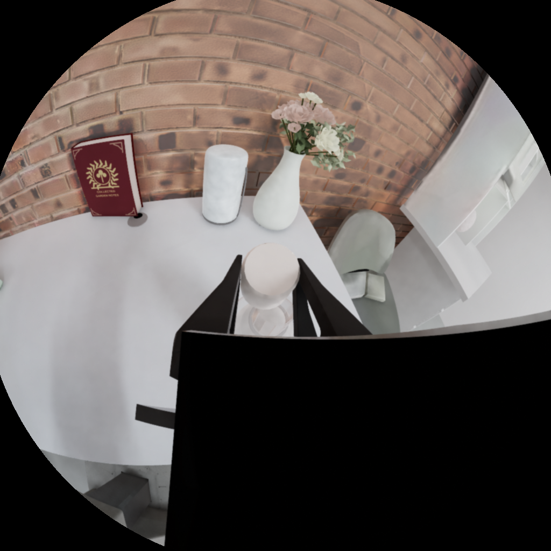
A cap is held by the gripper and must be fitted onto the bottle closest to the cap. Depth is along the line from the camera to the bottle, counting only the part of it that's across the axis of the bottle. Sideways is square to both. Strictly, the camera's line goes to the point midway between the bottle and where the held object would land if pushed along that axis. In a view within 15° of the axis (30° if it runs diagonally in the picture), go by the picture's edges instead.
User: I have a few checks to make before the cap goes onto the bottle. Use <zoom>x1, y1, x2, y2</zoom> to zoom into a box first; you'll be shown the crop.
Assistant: <zoom>190, 210, 320, 340</zoom>
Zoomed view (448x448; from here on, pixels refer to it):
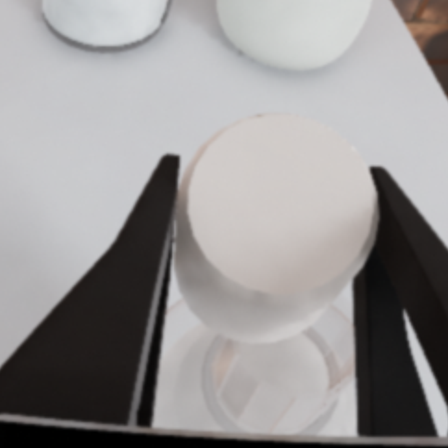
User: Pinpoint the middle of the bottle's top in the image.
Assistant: (299, 333)
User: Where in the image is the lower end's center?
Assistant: (260, 255)
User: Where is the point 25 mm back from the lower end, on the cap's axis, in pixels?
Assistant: (278, 210)
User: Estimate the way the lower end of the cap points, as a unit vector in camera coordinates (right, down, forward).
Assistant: [-0.17, 0.35, 0.92]
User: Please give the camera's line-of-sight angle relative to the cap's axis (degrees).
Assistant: 20 degrees
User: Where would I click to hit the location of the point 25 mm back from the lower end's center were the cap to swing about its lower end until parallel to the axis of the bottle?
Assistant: (290, 183)
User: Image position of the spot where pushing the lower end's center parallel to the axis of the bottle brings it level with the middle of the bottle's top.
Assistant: (245, 292)
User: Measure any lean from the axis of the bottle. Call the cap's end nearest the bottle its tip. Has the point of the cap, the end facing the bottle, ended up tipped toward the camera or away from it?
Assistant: Away from it
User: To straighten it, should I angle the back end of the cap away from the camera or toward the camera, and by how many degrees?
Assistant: Away from the camera, 14 degrees
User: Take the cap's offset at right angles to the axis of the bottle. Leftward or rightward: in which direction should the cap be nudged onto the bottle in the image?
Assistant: Rightward
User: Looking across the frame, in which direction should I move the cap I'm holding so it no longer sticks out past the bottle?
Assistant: To the right.
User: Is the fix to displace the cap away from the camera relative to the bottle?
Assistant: No
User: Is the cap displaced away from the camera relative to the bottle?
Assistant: Yes
